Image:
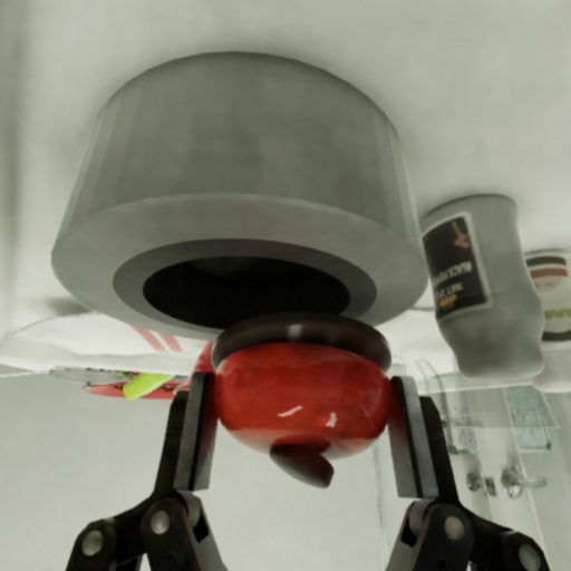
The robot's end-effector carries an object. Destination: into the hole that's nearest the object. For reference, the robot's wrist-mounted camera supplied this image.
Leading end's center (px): (300, 357)
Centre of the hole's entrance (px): (249, 304)
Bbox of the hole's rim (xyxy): [142, 256, 350, 331]
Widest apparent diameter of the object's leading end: 178 px
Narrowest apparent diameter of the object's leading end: 78 px
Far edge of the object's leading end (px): (295, 388)
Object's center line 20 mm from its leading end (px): (300, 407)
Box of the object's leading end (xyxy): [212, 310, 390, 388]
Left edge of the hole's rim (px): (149, 303)
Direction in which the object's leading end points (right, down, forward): [0.02, -0.80, 0.60]
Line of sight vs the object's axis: 65°
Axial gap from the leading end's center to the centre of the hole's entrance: 16 mm
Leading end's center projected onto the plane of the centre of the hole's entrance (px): (299, 321)
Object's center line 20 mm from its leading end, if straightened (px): (301, 409)
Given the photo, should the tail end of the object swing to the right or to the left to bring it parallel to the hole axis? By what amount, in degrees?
Right, 1°
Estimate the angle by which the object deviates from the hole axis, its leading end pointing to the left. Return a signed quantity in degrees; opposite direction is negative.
-1
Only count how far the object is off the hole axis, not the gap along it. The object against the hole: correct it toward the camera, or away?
toward the camera
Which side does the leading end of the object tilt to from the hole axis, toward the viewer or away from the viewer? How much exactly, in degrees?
Away, 13°
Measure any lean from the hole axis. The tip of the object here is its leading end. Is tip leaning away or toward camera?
away
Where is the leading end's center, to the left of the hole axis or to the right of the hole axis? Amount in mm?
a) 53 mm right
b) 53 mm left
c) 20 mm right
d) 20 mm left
c
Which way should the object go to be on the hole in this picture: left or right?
left
